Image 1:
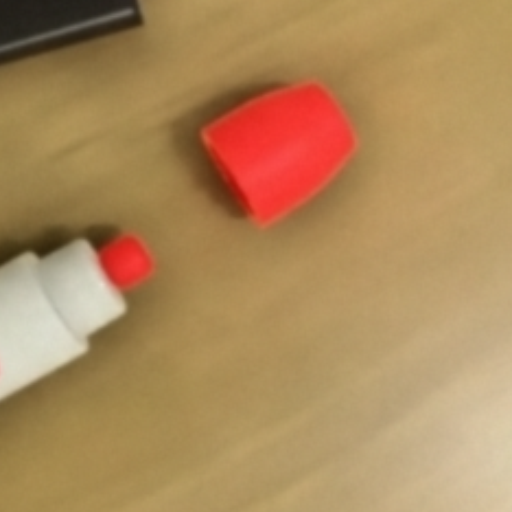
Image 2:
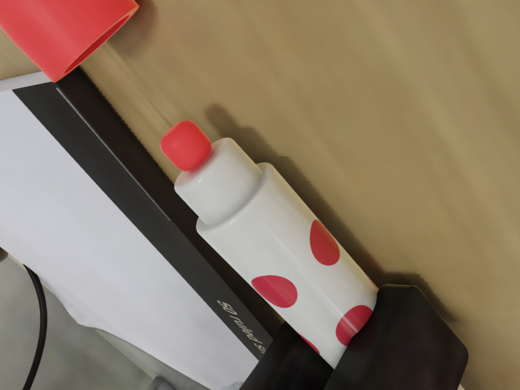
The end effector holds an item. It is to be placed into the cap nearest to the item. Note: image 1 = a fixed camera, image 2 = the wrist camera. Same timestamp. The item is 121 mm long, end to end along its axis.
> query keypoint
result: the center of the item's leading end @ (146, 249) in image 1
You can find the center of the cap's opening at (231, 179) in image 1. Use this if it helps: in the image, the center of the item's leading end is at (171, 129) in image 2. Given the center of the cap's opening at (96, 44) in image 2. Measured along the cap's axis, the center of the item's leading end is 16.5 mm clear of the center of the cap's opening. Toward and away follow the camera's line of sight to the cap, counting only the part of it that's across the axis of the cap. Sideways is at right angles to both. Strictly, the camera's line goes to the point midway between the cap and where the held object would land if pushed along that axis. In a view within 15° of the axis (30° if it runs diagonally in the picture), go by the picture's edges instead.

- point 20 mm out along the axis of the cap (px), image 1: (117, 247)
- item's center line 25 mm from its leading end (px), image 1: (2, 332)
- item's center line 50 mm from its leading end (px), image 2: (348, 321)
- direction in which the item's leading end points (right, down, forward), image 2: [-0.62, -0.70, -0.35]
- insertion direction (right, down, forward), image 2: [-0.63, -0.70, -0.35]
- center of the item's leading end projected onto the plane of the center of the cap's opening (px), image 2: (93, 45)
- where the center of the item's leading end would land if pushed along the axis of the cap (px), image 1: (240, 192)

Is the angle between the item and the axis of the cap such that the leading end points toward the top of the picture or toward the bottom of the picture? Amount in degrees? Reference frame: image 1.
0°

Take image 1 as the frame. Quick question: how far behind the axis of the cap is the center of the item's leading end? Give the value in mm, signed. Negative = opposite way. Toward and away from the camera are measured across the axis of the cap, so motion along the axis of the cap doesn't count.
-2

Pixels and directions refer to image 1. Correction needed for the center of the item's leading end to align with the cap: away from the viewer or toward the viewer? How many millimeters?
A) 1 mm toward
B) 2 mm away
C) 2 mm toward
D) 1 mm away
B

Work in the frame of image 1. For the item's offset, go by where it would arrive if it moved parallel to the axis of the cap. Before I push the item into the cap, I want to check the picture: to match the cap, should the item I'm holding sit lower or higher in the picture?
higher
